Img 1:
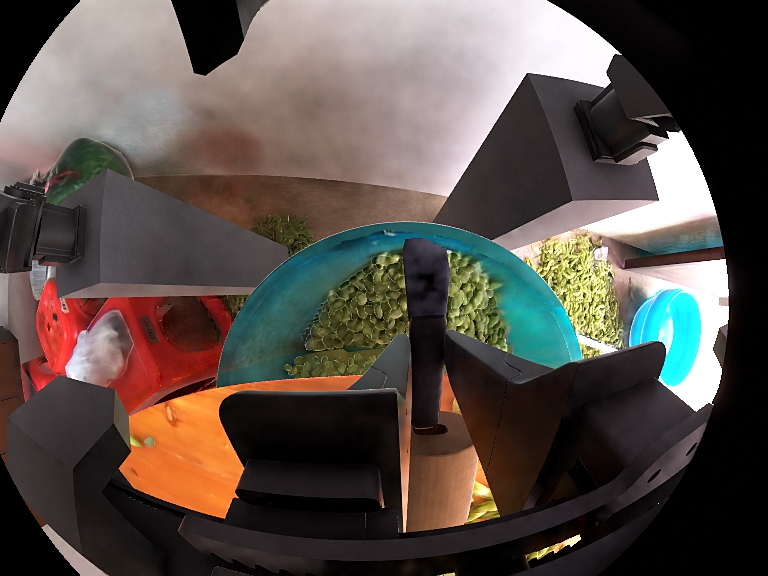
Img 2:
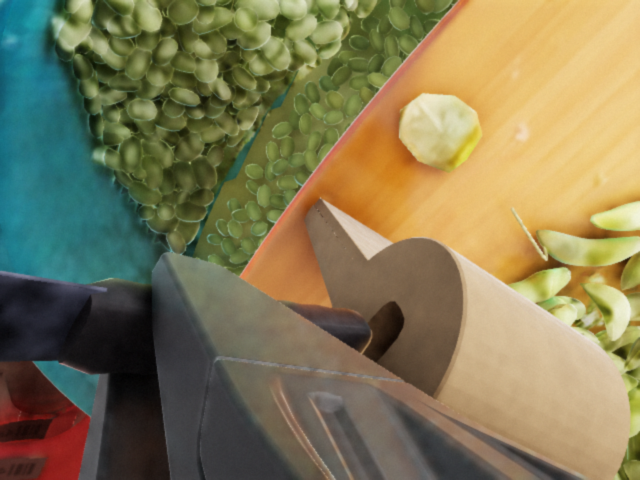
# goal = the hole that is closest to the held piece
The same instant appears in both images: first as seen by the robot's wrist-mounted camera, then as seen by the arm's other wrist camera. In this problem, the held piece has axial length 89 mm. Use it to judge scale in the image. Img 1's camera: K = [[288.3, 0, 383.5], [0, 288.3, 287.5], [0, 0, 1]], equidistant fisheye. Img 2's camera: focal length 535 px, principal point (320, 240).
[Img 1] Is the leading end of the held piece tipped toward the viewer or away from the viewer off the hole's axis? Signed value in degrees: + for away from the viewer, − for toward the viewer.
+24

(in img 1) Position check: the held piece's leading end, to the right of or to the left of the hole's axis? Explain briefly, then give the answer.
Leading end at (423, 425), hole at (430, 429)
Gap along the axis ≈ 2.5 mm
Pushed straight in, it lands at (423, 429)
Its miss has a component of 6.7 px to the left
Scale that way ≈ 2.08 px/mm
Offset = 6.7 / 2.08 = 3.2 mm
Answer: left

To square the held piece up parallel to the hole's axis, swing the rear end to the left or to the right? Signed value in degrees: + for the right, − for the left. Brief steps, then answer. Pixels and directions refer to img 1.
Leading end at (423, 425)
50 mm back along its center line: (427, 340)
If it were straight, that would be at (426, 322)
The difference has a component of 1.6 px to the right
At about 2.44 px/mm, that's 1.6 / 2.44 = 0.7 mm
Its rear end leans asin(0.7 / 50) = 1° that way, so its leading end points to the left
Answer: -1

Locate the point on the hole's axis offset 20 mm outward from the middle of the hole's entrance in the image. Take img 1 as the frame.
(432, 391)

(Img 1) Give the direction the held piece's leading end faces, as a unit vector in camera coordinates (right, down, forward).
[0.05, 0.91, 0.40]

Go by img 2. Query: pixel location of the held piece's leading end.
(358, 342)

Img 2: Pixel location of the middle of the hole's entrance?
(376, 336)

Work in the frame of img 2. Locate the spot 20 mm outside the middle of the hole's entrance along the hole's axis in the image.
(301, 298)

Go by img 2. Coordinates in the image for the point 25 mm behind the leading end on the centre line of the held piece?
(271, 336)

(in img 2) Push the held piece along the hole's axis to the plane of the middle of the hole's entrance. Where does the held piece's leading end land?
(367, 347)

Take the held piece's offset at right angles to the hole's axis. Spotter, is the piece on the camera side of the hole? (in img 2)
No
